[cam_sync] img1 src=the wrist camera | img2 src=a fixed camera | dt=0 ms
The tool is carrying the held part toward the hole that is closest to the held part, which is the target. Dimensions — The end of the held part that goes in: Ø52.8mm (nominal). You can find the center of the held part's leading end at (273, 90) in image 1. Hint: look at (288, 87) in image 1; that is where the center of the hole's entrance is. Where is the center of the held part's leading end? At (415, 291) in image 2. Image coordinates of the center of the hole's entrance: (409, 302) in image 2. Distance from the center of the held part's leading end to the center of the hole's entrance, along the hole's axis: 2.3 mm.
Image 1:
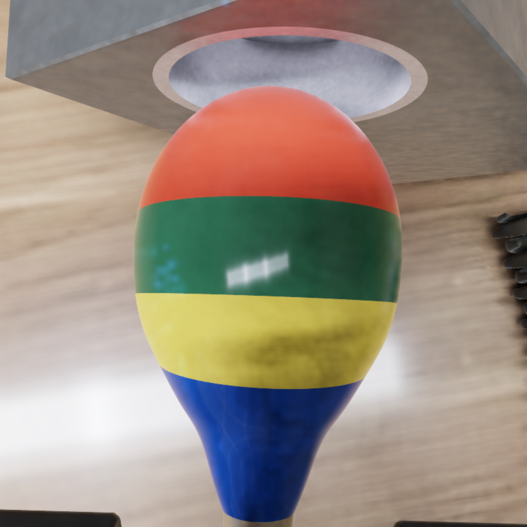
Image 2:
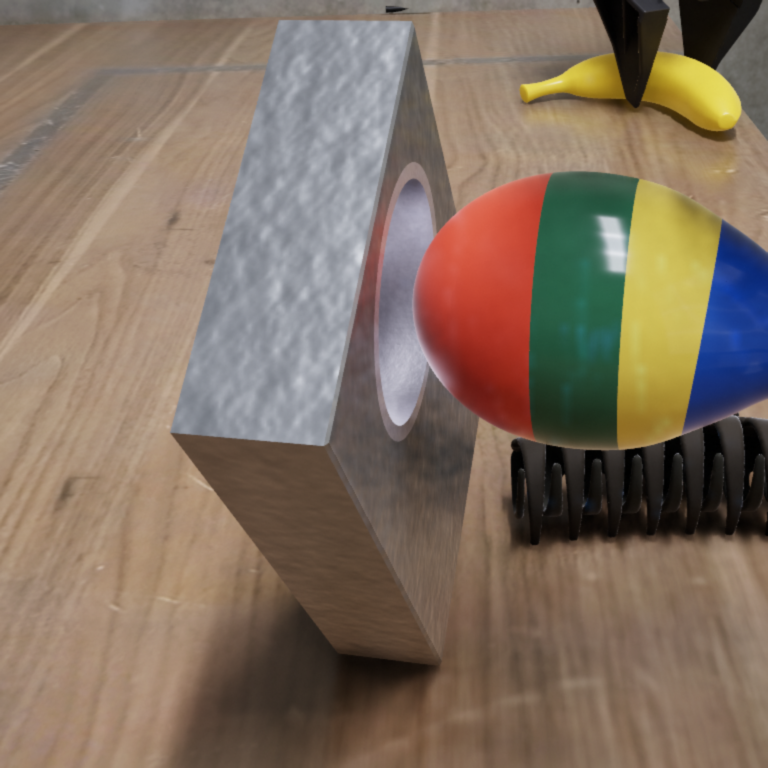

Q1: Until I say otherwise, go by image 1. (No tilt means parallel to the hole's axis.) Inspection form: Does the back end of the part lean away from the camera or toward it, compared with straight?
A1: The back end leans 3° away from the camera.

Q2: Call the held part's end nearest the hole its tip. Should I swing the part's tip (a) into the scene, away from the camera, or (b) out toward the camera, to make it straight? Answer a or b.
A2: a

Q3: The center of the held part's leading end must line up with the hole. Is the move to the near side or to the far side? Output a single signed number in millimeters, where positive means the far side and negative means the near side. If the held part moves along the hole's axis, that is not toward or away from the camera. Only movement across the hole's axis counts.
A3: 4.2

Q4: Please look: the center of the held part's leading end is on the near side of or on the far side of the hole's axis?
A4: Near side

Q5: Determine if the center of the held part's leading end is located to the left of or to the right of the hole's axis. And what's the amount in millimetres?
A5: Left, 3.3 mm

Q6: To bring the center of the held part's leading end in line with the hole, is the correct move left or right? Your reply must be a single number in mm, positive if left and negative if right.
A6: -3.3
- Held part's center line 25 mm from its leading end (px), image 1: (269, 204)
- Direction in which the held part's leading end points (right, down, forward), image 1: [0.04, -1.00, 0.02]
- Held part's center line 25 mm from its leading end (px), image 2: (531, 305)
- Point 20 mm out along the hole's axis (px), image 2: (500, 308)
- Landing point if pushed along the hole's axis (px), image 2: (404, 291)
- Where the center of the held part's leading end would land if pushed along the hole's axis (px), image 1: (274, 80)

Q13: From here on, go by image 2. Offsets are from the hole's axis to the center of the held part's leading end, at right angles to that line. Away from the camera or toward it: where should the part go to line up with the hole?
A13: Away from it

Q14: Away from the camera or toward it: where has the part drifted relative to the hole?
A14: Toward it
